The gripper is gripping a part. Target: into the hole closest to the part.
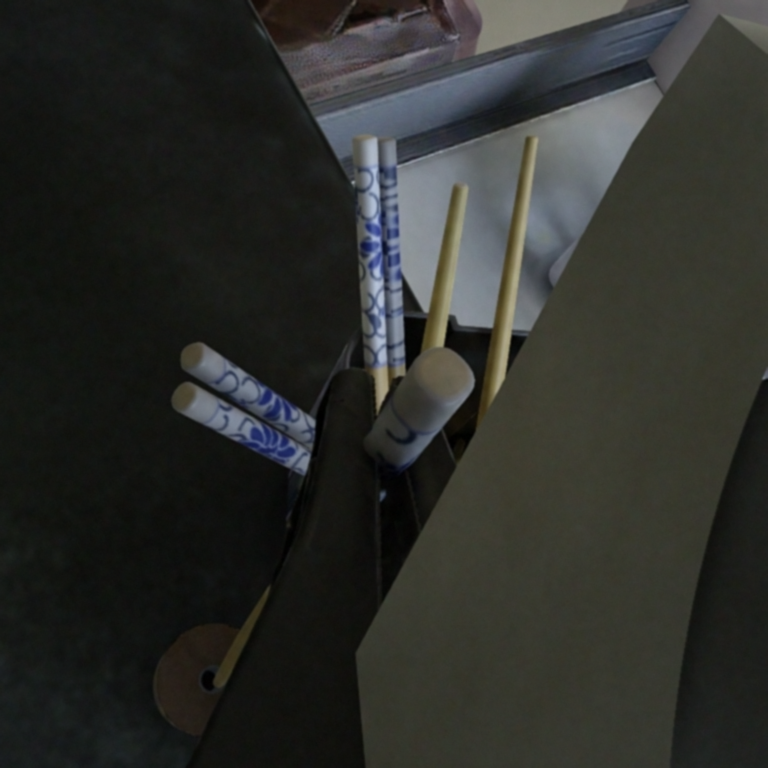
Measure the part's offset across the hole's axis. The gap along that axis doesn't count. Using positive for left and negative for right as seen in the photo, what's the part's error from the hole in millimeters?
-1.7 mm

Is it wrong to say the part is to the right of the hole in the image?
No

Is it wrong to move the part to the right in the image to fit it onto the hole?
Yes

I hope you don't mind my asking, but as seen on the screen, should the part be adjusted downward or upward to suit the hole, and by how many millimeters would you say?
Upward, 1.0 mm

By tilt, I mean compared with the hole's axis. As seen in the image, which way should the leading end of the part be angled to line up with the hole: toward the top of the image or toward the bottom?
top
